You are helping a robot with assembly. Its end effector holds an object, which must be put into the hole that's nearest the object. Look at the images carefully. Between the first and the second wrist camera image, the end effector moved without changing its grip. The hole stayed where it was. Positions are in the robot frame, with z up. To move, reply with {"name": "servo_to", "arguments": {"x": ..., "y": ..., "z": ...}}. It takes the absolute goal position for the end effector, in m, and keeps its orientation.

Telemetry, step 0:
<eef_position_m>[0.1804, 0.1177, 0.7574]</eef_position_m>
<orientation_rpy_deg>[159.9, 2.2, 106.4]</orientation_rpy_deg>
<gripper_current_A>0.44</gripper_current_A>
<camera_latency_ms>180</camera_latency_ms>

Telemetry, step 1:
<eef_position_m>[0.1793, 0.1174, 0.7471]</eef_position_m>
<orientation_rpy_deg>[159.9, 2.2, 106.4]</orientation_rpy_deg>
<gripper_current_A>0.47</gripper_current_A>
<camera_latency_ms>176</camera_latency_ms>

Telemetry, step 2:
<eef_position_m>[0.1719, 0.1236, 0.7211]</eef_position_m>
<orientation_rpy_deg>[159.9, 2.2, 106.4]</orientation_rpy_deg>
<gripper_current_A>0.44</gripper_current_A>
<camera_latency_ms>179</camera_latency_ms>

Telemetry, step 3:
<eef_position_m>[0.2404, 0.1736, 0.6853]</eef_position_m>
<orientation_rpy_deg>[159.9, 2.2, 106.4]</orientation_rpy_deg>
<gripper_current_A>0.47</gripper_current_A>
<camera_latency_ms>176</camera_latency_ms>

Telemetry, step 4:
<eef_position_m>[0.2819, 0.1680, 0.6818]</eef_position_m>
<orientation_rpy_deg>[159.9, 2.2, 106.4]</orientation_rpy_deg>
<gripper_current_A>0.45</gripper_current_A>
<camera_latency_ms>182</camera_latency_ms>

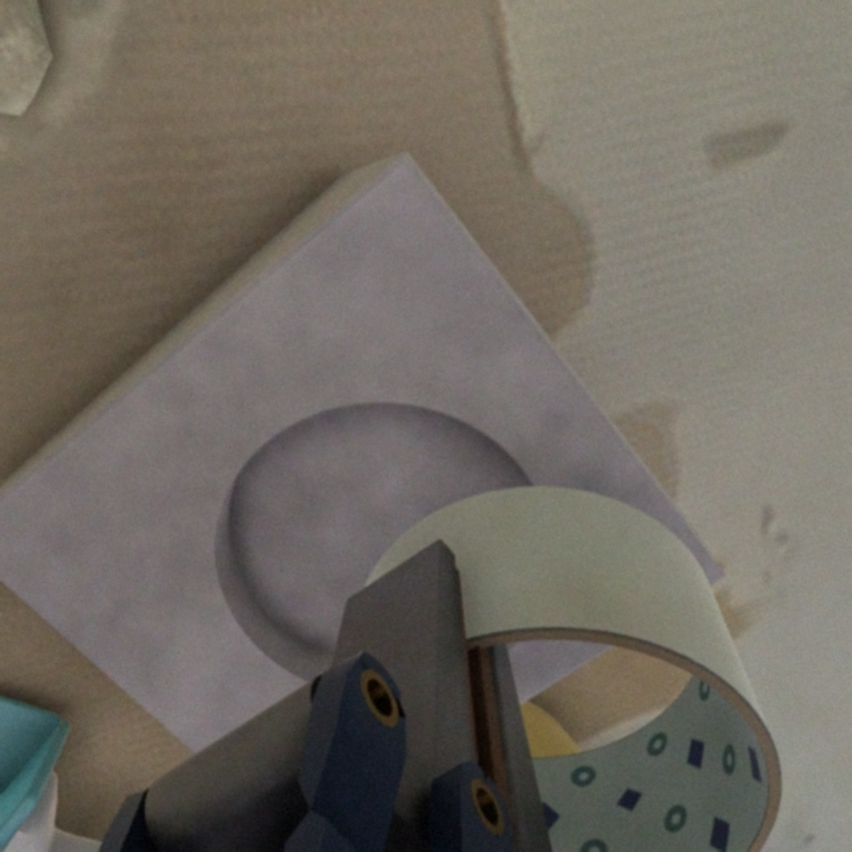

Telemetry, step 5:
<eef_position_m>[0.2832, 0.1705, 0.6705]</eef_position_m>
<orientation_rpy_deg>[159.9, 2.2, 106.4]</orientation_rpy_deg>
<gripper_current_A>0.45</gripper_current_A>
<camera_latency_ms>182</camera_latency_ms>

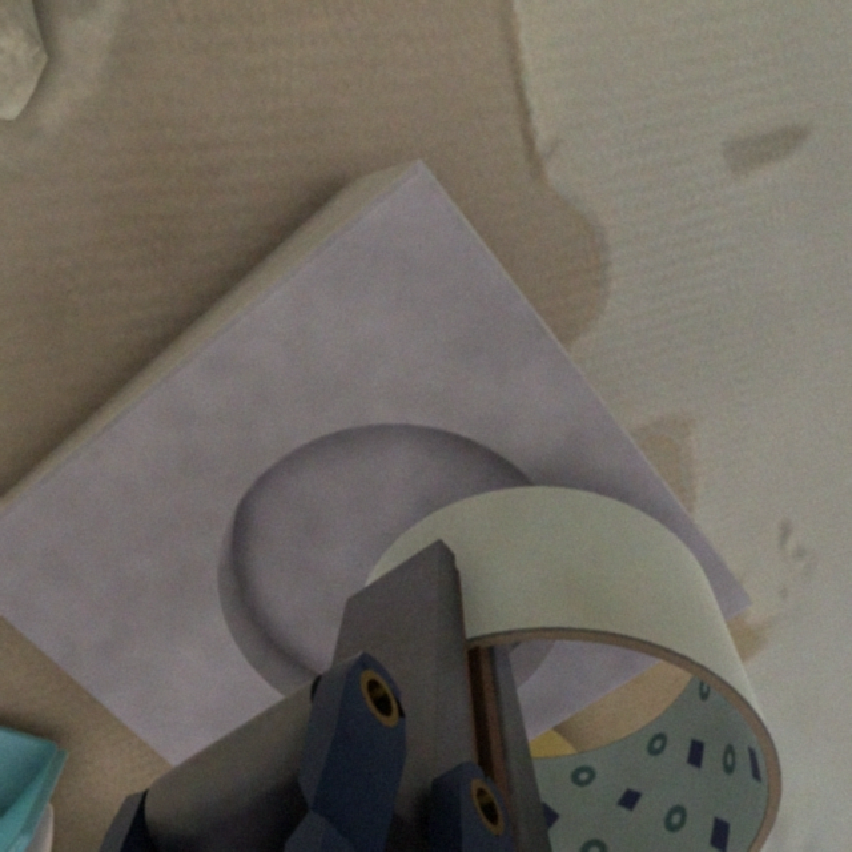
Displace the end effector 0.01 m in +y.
{"name": "servo_to", "arguments": {"x": 0.2832, "y": 0.1805, "z": 0.6705}}
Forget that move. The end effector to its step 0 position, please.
{"name": "servo_to", "arguments": {"x": 0.1804, "y": 0.1177, "z": 0.7574}}
